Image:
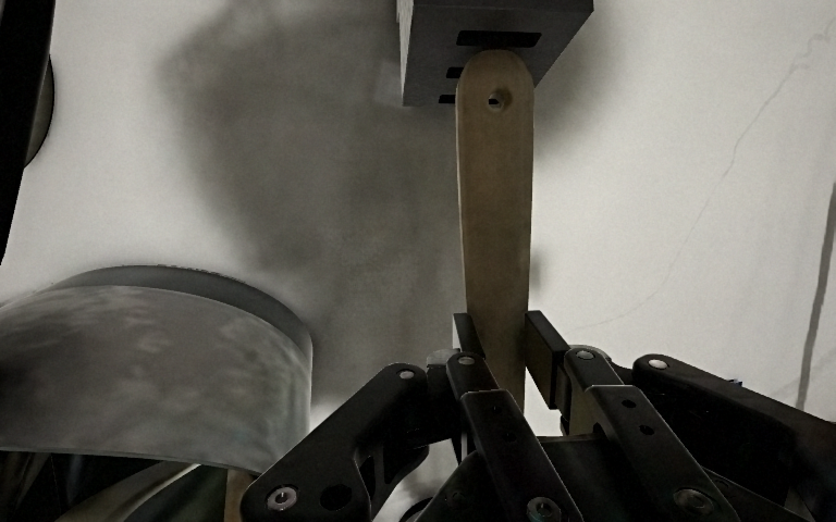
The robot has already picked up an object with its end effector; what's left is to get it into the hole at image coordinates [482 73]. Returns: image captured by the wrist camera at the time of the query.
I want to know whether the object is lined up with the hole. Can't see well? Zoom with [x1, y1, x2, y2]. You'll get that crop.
[330, 0, 670, 340]
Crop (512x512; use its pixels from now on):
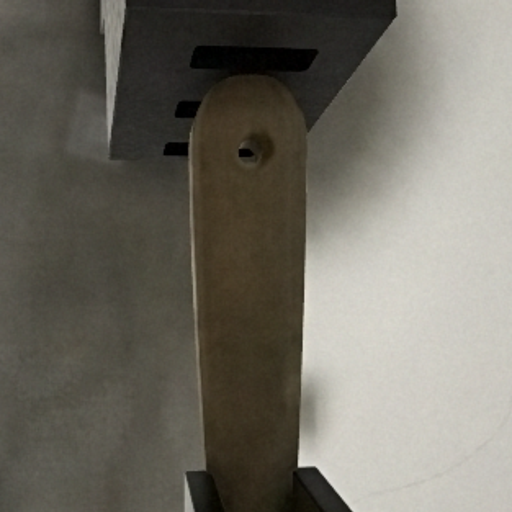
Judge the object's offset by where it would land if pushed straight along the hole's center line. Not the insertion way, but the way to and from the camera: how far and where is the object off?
16 mm too close to the camera
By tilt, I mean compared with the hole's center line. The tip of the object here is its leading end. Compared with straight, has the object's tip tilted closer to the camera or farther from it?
Closer to the camera.
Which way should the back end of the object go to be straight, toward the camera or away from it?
Toward the camera, by 11°.
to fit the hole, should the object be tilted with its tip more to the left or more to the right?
left
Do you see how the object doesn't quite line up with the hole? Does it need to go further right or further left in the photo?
It needs to go further left.
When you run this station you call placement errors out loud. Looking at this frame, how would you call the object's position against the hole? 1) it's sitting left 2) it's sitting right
2
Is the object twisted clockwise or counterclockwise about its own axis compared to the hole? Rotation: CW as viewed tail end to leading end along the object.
counterclockwise
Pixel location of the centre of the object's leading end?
(246, 78)
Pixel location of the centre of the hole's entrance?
(229, 110)
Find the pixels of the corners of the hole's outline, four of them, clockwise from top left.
(178, 100), (286, 103), (276, 120), (173, 118)
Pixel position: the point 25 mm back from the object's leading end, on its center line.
(247, 182)
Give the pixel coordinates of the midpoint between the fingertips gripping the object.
(248, 501)
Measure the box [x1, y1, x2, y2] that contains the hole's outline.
[173, 100, 286, 120]
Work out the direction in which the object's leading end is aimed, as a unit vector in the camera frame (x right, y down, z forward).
[-0.03, -0.99, -0.12]
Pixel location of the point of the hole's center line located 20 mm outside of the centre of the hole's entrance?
(232, 181)
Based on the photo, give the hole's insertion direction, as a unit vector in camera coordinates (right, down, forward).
[-0.03, -1.00, 0.07]
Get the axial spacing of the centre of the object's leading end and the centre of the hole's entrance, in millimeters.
1
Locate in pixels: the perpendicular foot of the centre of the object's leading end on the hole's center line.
(229, 113)
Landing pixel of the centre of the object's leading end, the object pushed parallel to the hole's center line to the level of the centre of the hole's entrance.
(246, 75)
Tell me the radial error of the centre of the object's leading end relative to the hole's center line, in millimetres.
17
